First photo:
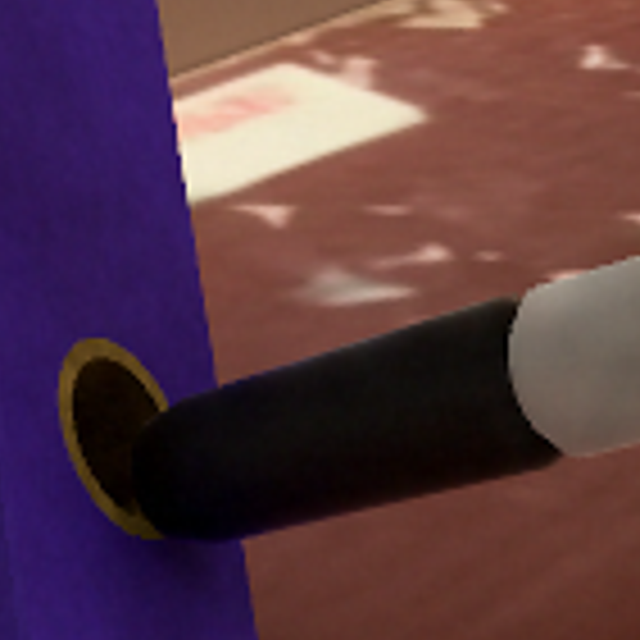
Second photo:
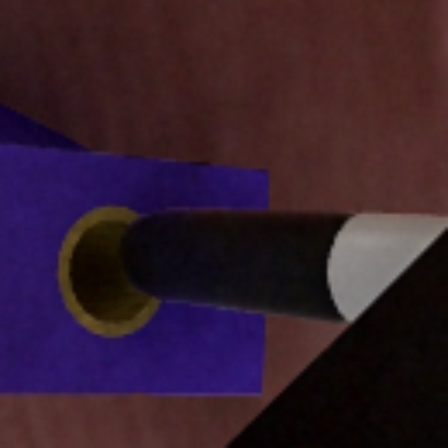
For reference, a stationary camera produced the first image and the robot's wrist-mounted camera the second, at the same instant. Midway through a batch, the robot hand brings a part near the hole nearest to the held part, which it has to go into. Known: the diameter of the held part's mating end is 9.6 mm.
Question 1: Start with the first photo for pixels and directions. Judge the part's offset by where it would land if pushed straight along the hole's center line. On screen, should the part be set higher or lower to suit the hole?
higher
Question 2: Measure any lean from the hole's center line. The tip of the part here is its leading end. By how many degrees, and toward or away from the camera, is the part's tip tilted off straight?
6 degrees, away from the camera.
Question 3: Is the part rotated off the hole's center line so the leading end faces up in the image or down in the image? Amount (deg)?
Up, 5°
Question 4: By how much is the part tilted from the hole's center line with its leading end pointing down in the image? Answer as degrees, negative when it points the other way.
-5
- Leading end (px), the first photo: (158, 482)
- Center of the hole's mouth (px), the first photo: (124, 437)
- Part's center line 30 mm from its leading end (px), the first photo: (574, 368)
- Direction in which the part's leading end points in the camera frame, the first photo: [-0.78, 0.27, 0.56]
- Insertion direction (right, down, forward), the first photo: [-0.80, 0.37, 0.47]
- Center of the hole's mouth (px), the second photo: (113, 271)
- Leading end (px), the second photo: (141, 253)
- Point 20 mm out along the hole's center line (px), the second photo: (238, 269)
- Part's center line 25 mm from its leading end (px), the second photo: (329, 266)
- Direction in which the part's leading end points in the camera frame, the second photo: [-0.62, -0.11, 0.78]
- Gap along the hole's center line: 1 mm
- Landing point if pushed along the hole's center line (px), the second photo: (137, 253)
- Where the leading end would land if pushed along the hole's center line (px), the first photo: (149, 486)
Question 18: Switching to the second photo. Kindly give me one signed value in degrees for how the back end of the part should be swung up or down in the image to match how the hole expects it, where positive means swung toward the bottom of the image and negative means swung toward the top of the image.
-4°
